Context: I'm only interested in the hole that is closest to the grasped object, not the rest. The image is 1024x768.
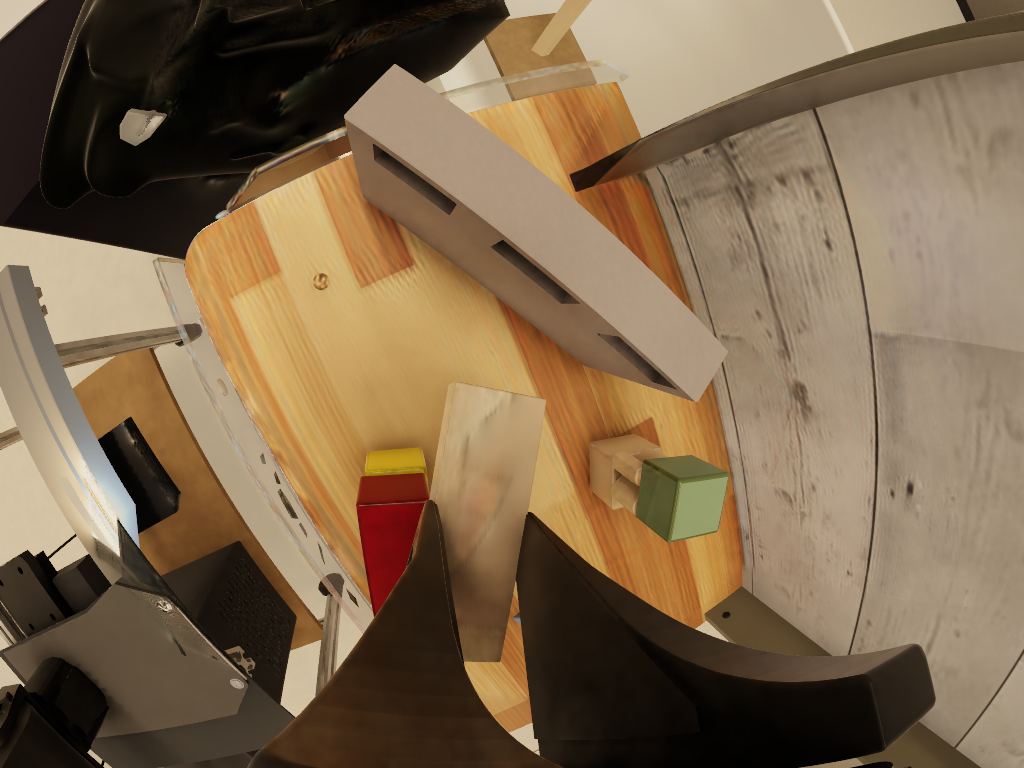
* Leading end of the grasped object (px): [496, 391]
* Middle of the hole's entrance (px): [534, 274]
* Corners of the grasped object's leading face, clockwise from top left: [448, 383], [456, 380], [547, 398], [531, 400]
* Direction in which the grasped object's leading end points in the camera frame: [0.17, -0.98, 0.11]
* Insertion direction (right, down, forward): [0.58, -0.81, 0.02]
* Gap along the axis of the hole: 36.6 mm
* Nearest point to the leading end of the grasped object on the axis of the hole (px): [465, 369]
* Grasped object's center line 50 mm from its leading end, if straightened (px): [408, 514]
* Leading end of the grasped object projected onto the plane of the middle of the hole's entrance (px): [563, 298]
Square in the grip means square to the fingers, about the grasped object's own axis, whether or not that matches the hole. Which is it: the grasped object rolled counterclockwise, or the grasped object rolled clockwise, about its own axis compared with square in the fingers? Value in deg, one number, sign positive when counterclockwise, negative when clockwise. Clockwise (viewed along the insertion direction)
-1
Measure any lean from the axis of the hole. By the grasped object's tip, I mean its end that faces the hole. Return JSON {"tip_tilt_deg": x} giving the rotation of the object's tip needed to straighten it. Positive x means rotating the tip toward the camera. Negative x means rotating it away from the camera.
{"tip_tilt_deg": 8}
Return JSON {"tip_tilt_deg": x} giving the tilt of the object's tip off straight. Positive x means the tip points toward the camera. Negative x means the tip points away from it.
{"tip_tilt_deg": -8}
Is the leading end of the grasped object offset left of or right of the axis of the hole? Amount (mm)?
Right, 11.9 mm
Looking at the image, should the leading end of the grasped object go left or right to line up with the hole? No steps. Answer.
Left
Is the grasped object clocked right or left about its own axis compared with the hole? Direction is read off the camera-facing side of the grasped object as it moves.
Left
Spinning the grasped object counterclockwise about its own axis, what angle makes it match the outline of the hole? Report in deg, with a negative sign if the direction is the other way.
-4
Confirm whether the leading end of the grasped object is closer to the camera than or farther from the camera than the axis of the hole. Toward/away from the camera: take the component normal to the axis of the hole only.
Farther
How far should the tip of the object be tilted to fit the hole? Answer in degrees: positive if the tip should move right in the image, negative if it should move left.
+25°
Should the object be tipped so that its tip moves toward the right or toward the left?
Its tip should move toward the right.
